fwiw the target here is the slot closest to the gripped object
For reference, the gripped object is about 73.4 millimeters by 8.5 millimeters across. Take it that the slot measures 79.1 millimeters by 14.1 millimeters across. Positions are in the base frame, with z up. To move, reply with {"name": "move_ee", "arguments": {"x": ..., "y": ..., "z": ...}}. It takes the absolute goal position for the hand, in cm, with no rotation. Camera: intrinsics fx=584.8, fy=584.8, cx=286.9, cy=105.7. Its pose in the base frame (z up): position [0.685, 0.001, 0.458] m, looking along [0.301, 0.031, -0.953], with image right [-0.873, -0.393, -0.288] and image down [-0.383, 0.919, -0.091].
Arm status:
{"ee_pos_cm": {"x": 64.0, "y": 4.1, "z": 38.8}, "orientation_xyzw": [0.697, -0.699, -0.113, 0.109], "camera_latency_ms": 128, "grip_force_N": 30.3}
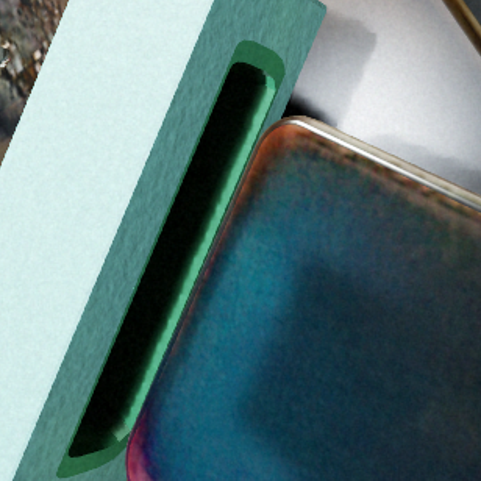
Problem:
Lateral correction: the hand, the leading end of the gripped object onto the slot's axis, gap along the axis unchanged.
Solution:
{"name": "move_ee", "arguments": {"x": 64.1, "y": 3.9, "z": 39.0}}
